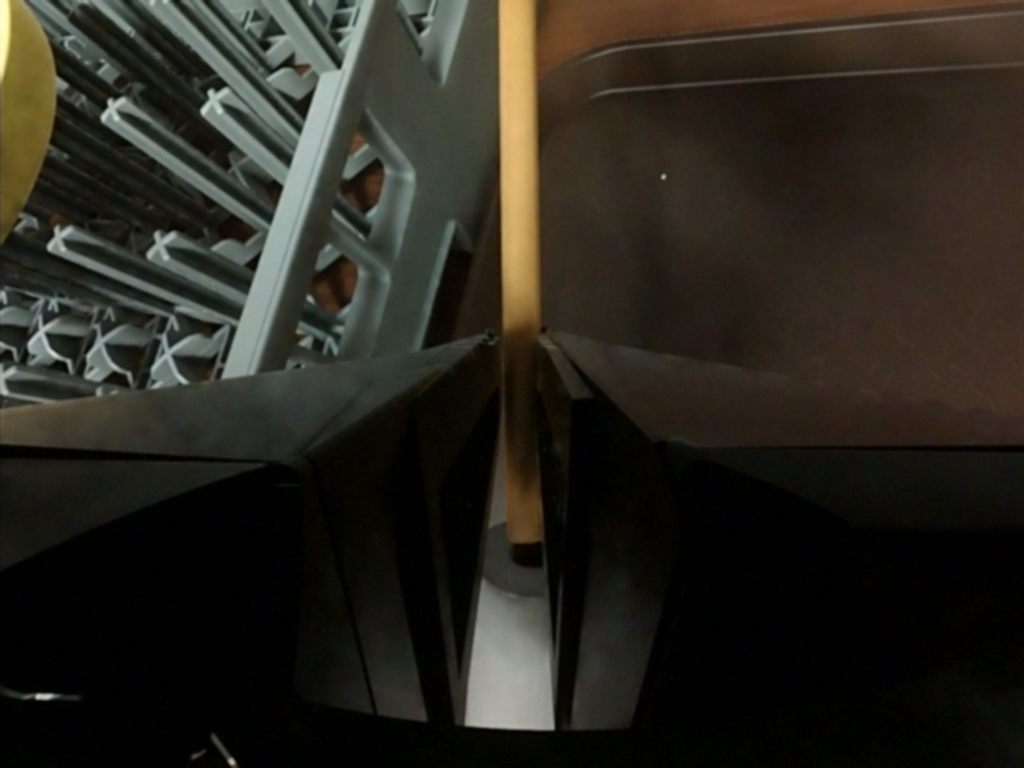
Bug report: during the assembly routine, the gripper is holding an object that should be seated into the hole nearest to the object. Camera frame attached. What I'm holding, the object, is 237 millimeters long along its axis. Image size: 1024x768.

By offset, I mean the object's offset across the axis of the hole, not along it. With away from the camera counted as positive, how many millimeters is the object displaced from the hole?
-9 mm
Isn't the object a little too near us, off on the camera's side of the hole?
Yes
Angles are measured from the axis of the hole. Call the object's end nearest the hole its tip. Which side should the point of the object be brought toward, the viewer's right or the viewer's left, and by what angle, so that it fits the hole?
The viewer's left, 4°
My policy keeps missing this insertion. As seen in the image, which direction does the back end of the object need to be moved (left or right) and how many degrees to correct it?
Right, 4 degrees
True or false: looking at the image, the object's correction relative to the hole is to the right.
True
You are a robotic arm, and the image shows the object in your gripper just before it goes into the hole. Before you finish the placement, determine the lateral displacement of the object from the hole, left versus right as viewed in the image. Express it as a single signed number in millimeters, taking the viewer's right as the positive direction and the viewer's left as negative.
-2 mm
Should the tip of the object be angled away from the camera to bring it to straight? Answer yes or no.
yes
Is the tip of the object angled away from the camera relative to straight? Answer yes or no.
no
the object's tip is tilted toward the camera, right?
yes
